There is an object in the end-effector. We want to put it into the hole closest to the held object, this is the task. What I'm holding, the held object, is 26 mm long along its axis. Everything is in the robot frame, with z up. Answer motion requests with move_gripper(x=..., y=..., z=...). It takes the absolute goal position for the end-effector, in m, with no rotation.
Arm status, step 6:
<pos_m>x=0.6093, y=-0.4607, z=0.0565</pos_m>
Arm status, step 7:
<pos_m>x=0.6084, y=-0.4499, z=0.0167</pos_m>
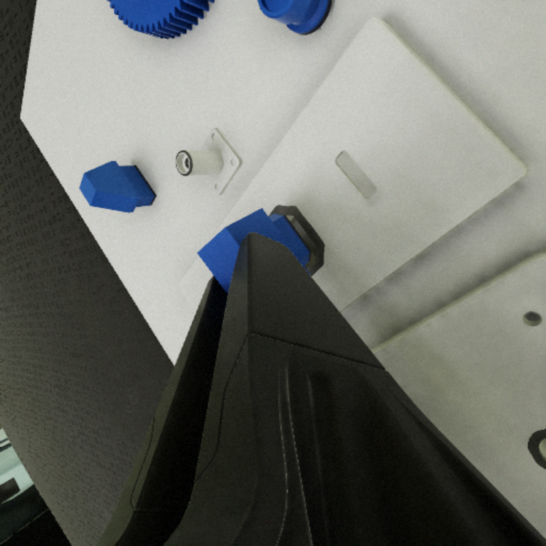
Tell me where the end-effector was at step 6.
x=0.6093, y=-0.4607, z=0.0565
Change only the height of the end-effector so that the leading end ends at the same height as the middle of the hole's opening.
move_gripper(x=0.6084, y=-0.4499, z=0.0092)
